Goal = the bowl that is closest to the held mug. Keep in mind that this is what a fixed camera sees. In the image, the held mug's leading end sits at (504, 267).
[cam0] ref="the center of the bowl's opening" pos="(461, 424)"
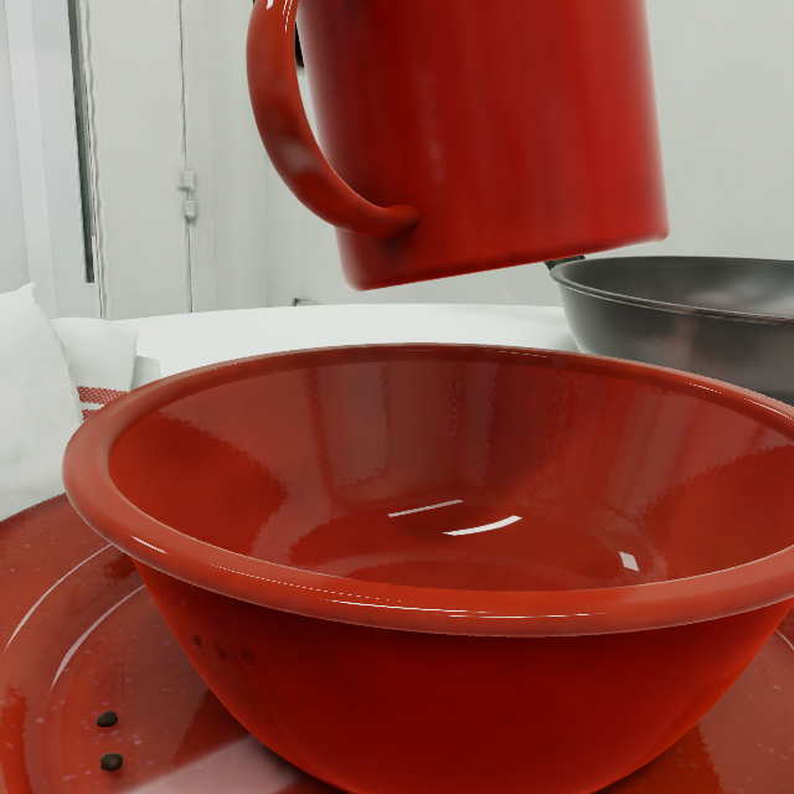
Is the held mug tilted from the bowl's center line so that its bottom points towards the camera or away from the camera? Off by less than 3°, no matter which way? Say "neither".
towards
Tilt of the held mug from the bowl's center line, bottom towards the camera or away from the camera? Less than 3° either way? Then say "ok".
towards
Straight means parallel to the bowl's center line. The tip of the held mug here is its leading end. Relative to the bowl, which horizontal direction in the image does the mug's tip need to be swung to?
Left
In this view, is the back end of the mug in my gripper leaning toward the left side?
Yes
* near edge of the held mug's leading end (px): (503, 267)
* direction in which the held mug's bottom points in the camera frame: [0.16, 0.98, 0.13]
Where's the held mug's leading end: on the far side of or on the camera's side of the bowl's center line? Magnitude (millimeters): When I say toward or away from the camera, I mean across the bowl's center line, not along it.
far side, 34 mm
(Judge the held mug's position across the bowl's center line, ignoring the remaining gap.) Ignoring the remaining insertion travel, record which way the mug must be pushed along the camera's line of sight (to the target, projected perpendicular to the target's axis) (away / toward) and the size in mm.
Toward, 34 mm
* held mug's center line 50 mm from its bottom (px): (474, 61)
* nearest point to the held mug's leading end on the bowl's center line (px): (468, 286)
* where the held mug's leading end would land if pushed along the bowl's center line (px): (496, 386)
